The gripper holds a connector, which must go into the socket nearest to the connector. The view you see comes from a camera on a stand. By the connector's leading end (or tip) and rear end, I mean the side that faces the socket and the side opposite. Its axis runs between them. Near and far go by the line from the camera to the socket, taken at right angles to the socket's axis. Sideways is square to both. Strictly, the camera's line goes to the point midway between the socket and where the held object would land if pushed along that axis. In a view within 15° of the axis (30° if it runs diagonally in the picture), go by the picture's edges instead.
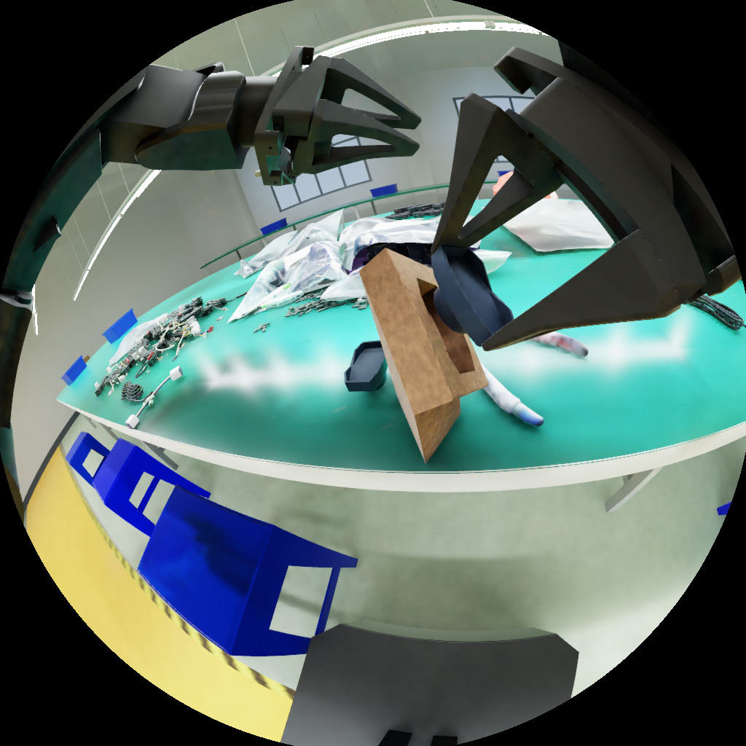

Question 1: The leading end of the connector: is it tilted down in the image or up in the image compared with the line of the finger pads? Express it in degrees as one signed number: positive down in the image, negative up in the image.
-1
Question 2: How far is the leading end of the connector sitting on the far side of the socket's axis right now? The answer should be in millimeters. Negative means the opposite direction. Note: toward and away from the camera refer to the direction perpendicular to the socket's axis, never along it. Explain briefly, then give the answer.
Leading end at x=452, y=311, socket at x=447, y=324
Gap along the axis ≈ 7.0 mm
Pushed straight in, it lands at x=441, y=317
Its miss has a component of 1.5 px towards the camera
Scale that way ≈ 0.65 px/mm
Offset = 1.5 / 0.65 = 2.3 mm
Final answer: -2.3
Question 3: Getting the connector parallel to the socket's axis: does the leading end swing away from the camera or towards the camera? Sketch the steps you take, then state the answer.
If it were straight, the connector would be seen about 72° from end-on
It's seen about 50° from end-on
Its rear end leans 72 - 50 = 22° towards the camera, so its leading end points away from the camera
Final answer: towards
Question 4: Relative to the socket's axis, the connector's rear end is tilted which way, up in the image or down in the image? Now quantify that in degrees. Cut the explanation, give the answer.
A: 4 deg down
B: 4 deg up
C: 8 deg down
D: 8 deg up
D
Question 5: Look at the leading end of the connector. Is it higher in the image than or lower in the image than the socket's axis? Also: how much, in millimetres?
4.6 mm higher
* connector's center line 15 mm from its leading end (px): x=469, y=295
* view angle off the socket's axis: 70 deg
